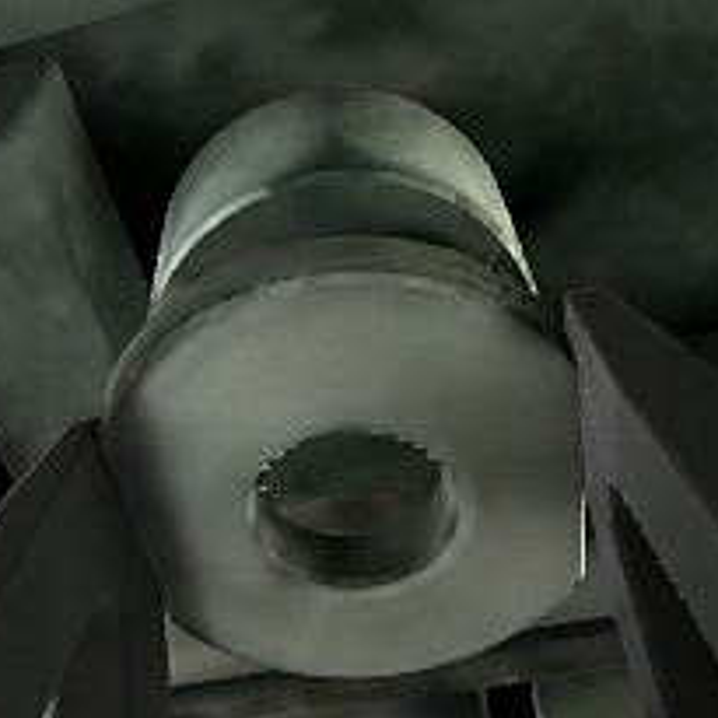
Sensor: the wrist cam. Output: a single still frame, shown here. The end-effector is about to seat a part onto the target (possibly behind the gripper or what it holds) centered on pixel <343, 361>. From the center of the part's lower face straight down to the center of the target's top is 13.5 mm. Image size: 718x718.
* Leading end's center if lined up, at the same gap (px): (350, 447)
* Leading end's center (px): (349, 463)
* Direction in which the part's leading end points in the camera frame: [0.02, -0.64, 0.77]
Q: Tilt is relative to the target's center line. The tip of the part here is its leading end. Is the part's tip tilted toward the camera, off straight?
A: No.
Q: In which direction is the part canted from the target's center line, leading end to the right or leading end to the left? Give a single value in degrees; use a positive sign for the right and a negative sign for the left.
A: +1.4
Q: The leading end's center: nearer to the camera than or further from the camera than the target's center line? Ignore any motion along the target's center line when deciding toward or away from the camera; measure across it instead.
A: Further
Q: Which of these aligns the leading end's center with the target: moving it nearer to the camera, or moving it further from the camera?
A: Nearer
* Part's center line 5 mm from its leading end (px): (350, 499)
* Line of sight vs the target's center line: 35.7 degrees
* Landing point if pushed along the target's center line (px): (341, 376)
